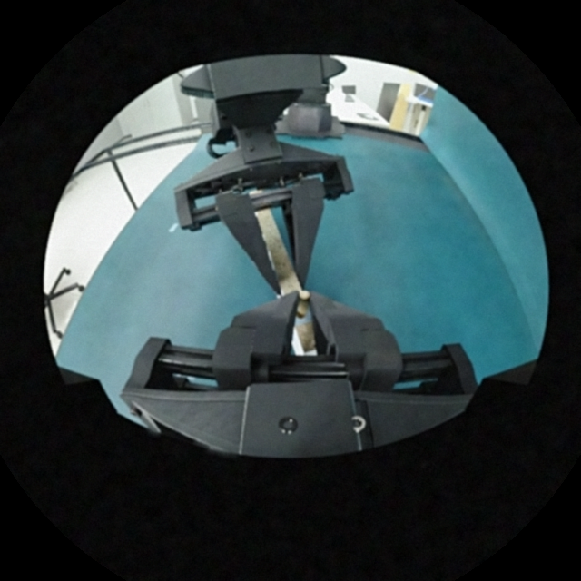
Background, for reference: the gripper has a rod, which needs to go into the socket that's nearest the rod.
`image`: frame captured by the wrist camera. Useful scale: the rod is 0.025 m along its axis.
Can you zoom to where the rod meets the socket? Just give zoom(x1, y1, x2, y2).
zoom(250, 260, 350, 360)
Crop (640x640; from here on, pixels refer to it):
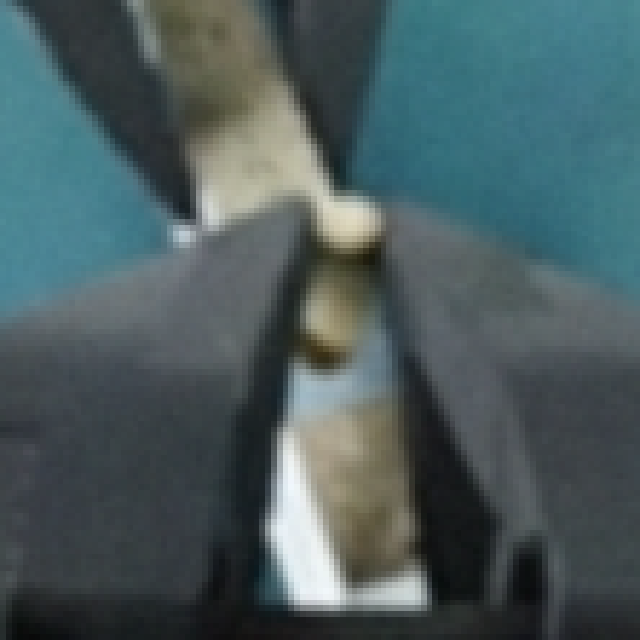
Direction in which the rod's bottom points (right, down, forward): [0.00, 0.53, 0.85]
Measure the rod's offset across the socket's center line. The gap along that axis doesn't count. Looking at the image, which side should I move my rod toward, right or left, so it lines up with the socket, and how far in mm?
Left, 1.8 mm
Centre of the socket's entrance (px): (324, 349)
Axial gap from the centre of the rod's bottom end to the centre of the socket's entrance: 5.7 mm
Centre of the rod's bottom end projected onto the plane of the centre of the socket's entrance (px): (338, 345)
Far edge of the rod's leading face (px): (342, 297)
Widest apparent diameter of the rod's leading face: 63 px
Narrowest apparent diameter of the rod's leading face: 55 px
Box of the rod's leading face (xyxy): [308, 297, 371, 353]
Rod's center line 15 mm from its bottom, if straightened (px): (345, 265)
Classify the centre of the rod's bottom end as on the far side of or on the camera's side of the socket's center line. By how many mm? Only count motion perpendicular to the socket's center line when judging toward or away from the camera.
0.7 mm to the far side
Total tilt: 1°
